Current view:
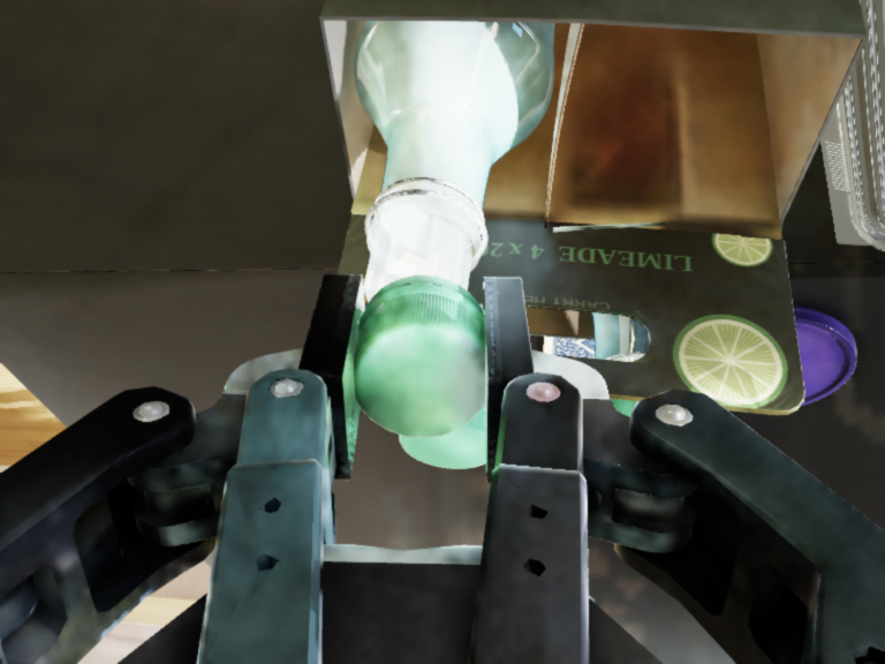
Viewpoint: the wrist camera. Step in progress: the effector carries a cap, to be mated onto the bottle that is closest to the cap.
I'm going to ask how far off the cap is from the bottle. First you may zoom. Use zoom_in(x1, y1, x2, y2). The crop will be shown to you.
zoom_in(290, 210, 570, 490)
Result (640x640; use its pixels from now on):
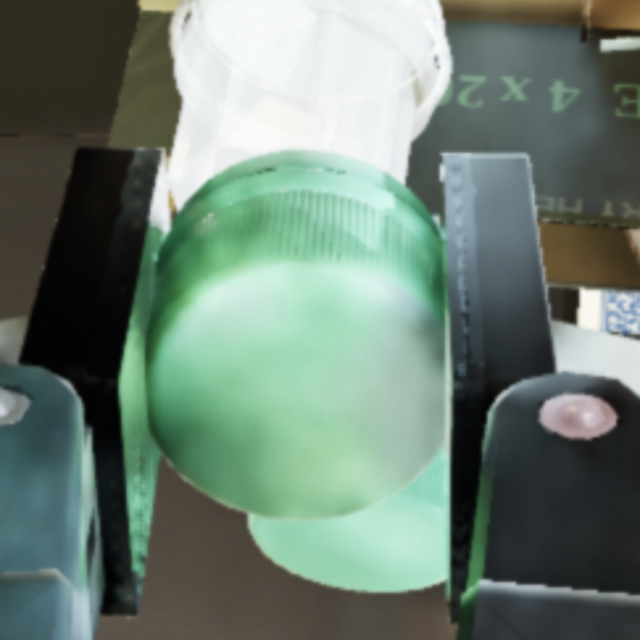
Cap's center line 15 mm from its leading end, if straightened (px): (280, 425)
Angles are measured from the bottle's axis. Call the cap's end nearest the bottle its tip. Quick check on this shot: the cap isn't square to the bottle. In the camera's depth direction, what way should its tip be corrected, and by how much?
Toward the camera, 25°
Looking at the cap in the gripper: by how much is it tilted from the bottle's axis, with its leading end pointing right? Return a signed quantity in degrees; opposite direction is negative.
-3
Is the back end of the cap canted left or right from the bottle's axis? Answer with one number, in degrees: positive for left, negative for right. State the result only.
-3
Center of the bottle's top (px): (283, 208)
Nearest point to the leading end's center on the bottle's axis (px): (272, 269)
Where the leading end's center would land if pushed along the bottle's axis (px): (315, 214)
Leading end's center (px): (305, 276)
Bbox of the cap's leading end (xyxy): [161, 148, 448, 394]
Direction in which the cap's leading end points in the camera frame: [0.02, -0.52, 0.86]
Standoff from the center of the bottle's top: 6.6 mm
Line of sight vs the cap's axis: 31°
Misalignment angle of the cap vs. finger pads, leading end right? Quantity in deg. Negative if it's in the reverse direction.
0
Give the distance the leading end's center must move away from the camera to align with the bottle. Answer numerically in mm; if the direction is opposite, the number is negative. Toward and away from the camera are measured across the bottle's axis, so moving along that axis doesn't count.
-0.2
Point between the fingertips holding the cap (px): (306, 243)
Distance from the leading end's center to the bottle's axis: 2.8 mm
